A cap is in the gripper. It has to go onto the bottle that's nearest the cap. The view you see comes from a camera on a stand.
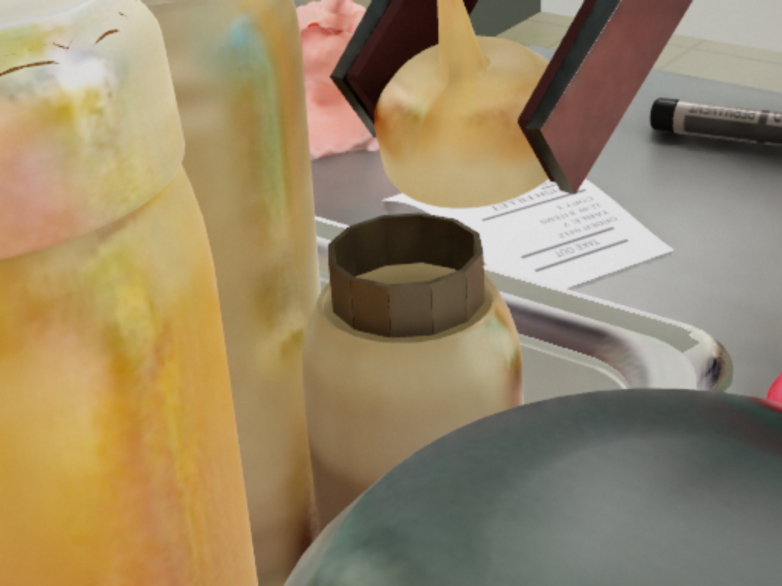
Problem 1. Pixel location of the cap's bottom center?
(477, 149)
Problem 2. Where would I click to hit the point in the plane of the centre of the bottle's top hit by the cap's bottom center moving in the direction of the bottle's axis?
(479, 245)
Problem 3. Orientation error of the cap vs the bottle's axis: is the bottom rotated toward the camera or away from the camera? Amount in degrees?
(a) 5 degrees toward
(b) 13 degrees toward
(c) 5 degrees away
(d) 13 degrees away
d
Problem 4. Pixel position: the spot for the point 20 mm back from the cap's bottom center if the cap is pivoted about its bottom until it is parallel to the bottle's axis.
(475, 63)
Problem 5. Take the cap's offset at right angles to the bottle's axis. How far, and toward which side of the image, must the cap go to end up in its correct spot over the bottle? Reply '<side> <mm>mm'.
left 17.3mm
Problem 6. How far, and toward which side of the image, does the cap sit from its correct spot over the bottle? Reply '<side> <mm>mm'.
right 17.3mm
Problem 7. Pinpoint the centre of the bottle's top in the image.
(404, 247)
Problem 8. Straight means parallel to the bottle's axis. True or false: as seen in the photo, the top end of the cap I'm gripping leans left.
True
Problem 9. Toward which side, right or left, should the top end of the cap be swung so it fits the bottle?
right
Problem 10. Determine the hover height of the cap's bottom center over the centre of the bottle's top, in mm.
24.1
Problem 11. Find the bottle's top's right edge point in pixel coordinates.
(483, 244)
